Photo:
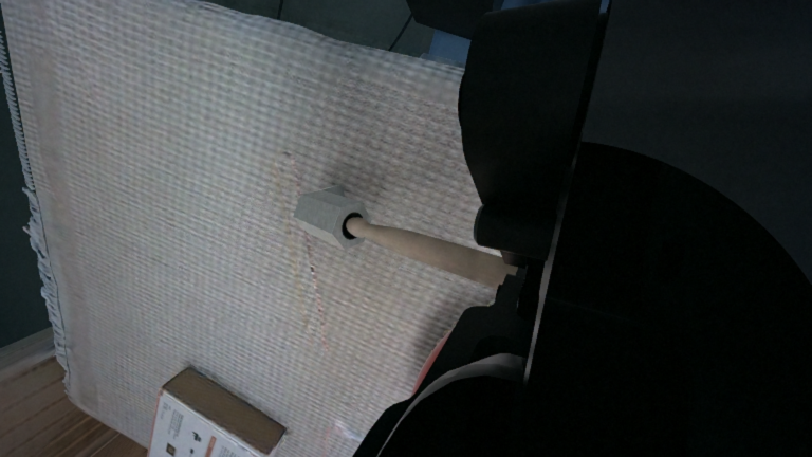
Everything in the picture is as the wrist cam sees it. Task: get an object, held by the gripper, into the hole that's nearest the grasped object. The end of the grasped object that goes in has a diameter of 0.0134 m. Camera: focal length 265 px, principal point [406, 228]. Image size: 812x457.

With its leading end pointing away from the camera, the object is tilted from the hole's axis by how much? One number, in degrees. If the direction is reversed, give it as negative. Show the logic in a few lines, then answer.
If it were straight, the object would be seen about 42° from end-on
It's seen about 42° from end-on
Its back end leans 42 - 42 = 0°
Final answer: 0
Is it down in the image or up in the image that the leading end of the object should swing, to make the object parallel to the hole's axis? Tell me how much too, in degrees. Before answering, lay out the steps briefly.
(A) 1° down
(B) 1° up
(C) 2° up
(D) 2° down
Leading end at [348, 223]
50 mm back along its center line: [403, 241]
If it were straight, that would be at [402, 244]
The difference has a component of 2.5 px up in the image
At about 1.69 px/mm, that's 2.5 / 1.69 = 1.5 mm
Its back end leans asin(1.5 / 50) = 2° that way, so its leading end points down in the image
Final answer: C
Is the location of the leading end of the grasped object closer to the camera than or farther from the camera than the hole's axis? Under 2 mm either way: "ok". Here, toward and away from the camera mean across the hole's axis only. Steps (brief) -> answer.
Leading end at [348, 223], hole at [353, 226]
Gap along the axis ≈ 0.8 mm
Pushed straight in, it lands at [347, 223]
Its miss has a component of 5.8 px closer to the camera
Scale that way ≈ 1.06 px/mm
Offset = 5.8 / 1.06 = 5.5 mm
Final answer: closer
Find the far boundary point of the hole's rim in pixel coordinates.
[362, 229]
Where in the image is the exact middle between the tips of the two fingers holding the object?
[544, 298]
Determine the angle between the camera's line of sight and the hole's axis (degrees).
43°
